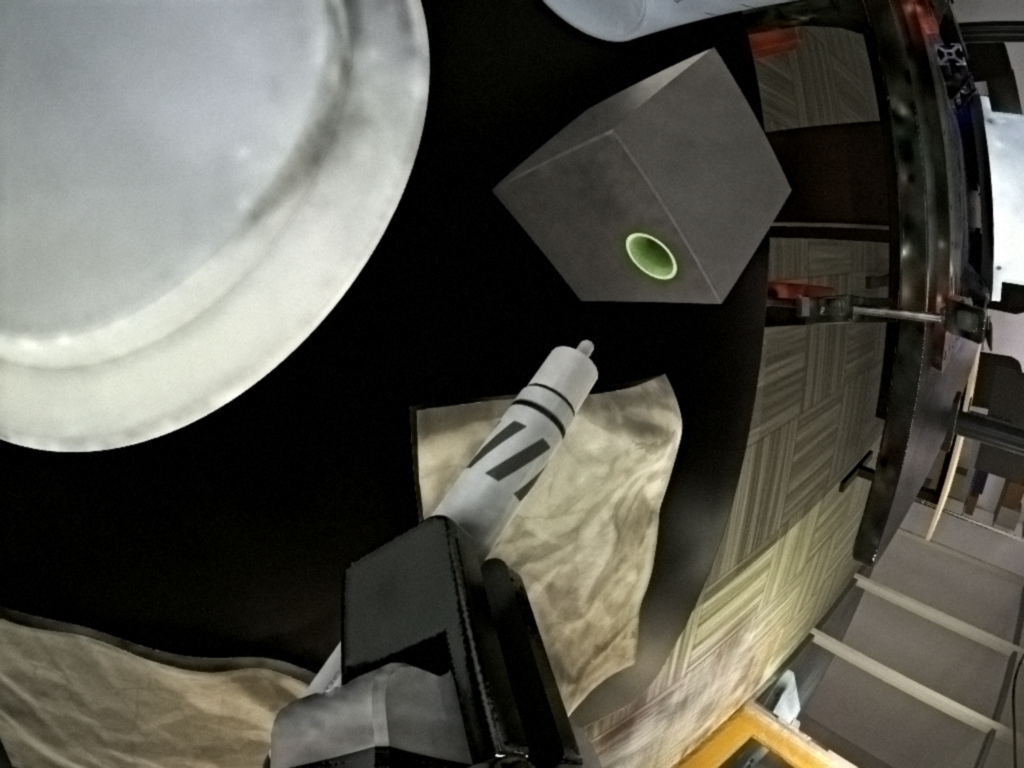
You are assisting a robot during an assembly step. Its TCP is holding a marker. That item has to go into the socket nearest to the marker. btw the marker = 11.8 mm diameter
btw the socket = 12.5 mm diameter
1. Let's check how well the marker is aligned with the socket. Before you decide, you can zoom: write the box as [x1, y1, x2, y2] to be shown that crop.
[330, 110, 740, 520]
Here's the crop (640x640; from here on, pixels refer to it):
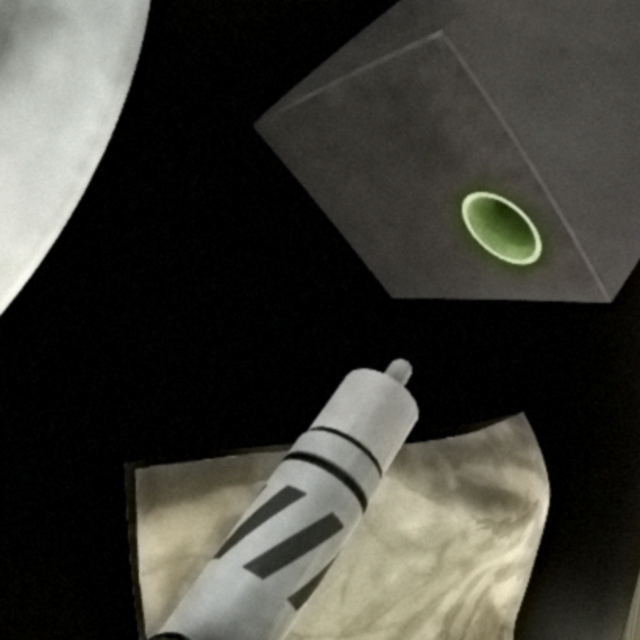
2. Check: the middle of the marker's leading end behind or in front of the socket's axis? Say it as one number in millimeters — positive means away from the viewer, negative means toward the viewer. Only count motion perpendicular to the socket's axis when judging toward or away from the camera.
-0.6
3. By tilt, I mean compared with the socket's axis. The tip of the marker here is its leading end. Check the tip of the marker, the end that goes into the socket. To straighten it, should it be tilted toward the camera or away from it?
Toward the camera
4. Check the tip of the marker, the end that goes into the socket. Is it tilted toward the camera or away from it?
Away from it
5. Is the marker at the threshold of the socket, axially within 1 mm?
No
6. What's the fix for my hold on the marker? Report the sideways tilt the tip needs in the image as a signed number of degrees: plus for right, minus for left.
5.1°
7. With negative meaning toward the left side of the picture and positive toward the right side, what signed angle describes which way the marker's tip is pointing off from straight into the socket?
-5.1°
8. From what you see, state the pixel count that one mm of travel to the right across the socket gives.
6.5
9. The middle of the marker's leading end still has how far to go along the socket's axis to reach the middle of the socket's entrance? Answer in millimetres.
27.6 mm
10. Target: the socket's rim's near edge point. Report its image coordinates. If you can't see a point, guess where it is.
(515, 210)
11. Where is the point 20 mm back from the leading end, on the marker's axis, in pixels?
(333, 471)
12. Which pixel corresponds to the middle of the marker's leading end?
(405, 362)
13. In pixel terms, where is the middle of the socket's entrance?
(500, 229)
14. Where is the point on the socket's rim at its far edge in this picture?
(487, 246)
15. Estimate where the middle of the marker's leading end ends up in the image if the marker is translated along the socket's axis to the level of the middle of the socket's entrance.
(510, 234)
